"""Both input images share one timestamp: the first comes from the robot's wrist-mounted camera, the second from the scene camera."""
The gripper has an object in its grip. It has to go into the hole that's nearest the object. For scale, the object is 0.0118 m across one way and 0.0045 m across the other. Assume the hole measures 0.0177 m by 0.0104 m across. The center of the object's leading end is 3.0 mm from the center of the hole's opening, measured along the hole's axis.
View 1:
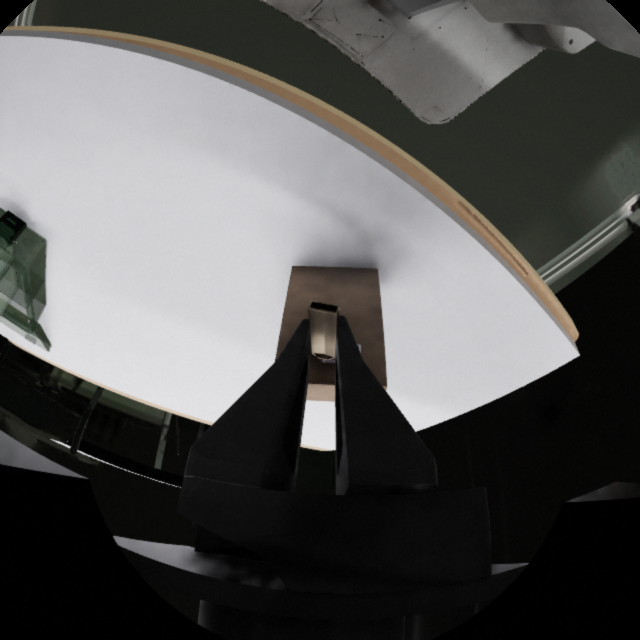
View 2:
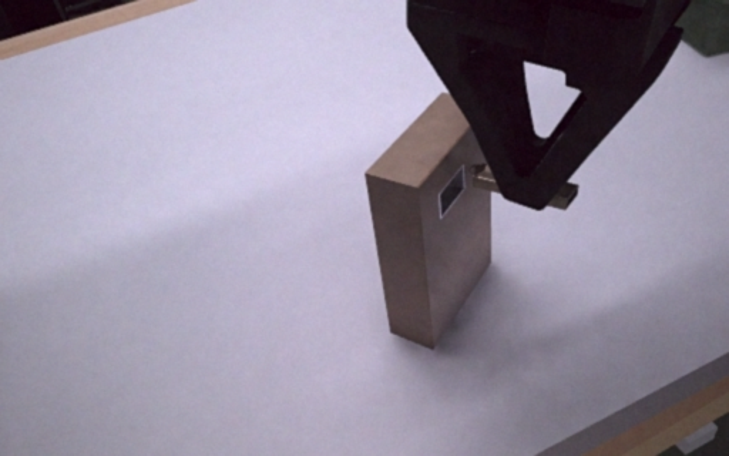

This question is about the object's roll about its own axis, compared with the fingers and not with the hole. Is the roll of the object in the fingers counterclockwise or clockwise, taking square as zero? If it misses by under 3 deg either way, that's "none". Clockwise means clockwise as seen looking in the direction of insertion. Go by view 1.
clockwise

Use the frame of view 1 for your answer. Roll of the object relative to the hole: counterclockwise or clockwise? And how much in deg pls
10 deg clockwise

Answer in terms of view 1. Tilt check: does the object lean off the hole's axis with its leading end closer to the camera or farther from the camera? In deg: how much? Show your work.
If it were straight, the object would be seen about 31° from end-on
It's seen about 30° from end-on
Its back end leans 31 - 30 = 1° closer to the camera, so its leading end points farther from the camera
Answer: 1 deg farther

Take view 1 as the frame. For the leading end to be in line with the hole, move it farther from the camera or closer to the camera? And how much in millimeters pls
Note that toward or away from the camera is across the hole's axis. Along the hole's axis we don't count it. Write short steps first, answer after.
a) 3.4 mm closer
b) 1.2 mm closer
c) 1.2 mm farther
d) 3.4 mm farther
View 1: leading end at [324, 355], hole at [341, 353]
View 2: leading end at [469, 172], hole at [452, 191]
Let g be the gap along the axis, d the offset away from view 1's camera, and s the offset to the right in view 1
s ≈ -8.4 mm
In view 1 it looks -1.8 mm out along the axis: 0.52 g + 0.85 d + 0.05 s = -1.8
In view 2 it looks 4.2 mm out along the axis: 0.93 g + 0.26 d - 0.28 s = 4.2
Solving: g = 2.9 mm, d = -3.4 mm
Answer: d
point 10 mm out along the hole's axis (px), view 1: [342, 342]
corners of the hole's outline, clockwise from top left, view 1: [324, 344], [358, 345], [359, 363], [323, 361]
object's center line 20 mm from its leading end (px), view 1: [324, 332]
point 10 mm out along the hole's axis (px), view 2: [477, 198]
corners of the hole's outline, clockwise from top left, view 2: [462, 166], [463, 188], [441, 217], [439, 194]
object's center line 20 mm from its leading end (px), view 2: [522, 185]
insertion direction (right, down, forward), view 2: [-0.84, -0.27, 0.48]
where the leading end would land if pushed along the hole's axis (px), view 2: [462, 170]
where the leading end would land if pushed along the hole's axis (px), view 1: [324, 359]
